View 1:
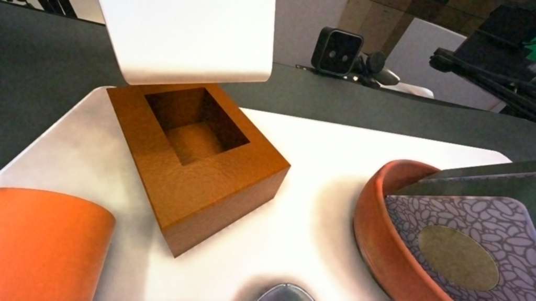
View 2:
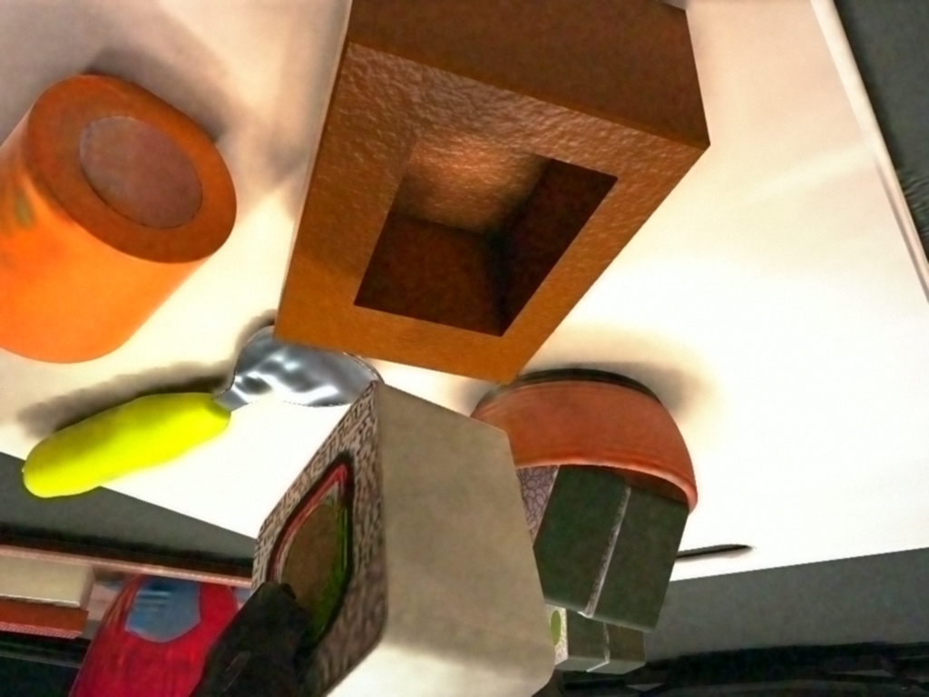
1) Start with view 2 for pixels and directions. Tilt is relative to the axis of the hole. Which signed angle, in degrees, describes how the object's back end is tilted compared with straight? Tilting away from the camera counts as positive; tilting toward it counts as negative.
-19°
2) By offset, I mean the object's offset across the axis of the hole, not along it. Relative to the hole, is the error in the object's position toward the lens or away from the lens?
Away from the lens
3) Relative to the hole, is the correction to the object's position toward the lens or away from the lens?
Toward the lens
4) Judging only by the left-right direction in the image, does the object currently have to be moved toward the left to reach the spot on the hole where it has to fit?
No
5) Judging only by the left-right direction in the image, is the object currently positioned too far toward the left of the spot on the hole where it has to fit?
Yes
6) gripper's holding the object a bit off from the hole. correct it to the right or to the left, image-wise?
to the right
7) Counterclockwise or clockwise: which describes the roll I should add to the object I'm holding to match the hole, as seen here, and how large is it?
Counterclockwise, 16°.
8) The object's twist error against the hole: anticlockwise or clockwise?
The twist error is clockwise.
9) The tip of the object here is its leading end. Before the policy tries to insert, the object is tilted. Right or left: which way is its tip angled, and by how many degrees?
Left, 7 degrees
